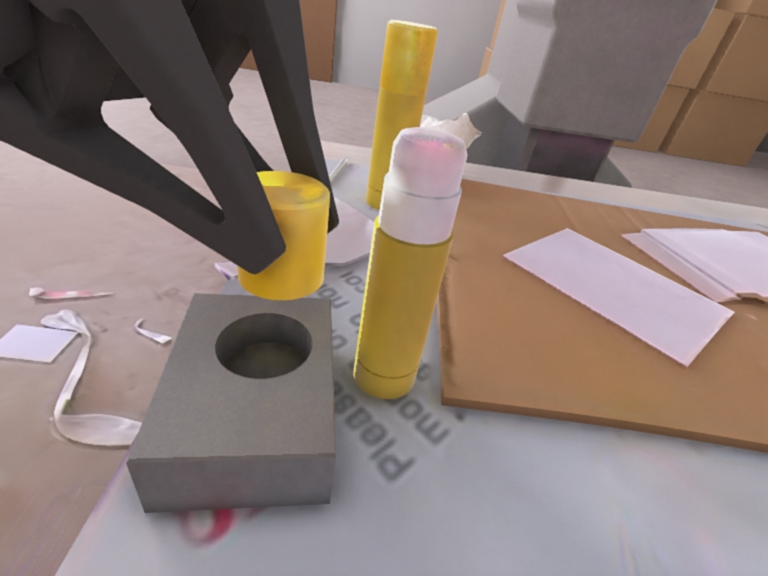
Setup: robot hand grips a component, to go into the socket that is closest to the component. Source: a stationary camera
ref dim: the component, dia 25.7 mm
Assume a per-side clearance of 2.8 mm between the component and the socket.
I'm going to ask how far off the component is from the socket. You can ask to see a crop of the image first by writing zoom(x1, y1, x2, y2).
zoom(150, 140, 430, 420)
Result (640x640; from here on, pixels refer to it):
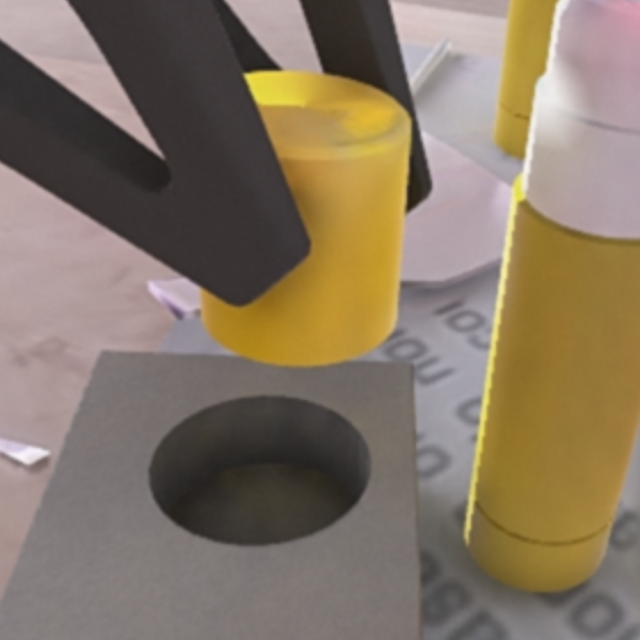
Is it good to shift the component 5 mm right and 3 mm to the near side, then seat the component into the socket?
Not yet. That move goes the wrong way. Shift the component 5 mm left and 3 mm to the near side. Then push it straight in.
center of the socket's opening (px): (263, 464)
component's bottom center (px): (301, 310)
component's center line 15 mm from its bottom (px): (302, 211)
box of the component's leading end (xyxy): [201, 262, 396, 366]
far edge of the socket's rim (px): (264, 395)
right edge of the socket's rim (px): (371, 459)
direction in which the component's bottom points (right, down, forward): [-0.15, 0.82, 0.55]
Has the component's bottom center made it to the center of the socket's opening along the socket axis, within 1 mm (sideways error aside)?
no
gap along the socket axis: 25 mm
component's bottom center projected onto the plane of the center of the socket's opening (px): (300, 446)
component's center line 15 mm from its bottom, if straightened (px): (301, 213)
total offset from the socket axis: 6 mm
